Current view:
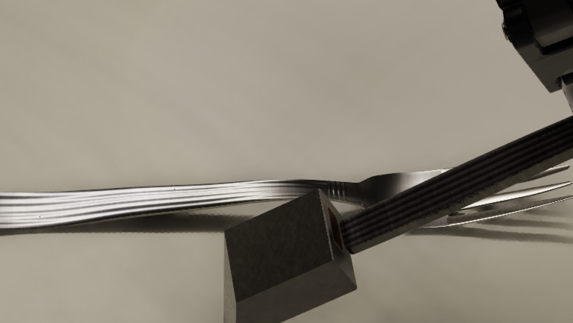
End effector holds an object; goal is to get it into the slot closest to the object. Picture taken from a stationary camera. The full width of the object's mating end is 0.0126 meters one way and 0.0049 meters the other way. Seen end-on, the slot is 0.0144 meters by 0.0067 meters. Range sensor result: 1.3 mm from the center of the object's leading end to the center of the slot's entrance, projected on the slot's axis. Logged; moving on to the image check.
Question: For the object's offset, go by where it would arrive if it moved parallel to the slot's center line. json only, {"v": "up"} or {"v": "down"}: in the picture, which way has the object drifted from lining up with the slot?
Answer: {"v": "down"}
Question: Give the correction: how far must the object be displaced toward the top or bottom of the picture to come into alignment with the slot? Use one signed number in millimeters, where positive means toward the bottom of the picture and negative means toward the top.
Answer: -4.0 mm
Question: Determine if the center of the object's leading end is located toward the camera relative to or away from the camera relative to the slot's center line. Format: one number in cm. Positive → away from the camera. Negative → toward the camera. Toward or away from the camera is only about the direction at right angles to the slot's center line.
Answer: 0.04
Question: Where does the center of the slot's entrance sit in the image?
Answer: [335, 228]
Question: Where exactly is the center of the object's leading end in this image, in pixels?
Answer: [344, 238]
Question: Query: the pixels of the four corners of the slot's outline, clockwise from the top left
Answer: [327, 205], [336, 217], [343, 252], [334, 240]
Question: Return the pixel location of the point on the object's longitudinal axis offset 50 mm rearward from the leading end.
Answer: [491, 173]
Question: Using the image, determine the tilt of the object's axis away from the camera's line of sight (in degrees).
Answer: 76°
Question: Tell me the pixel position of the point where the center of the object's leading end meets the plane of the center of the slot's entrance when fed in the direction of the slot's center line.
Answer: [340, 240]
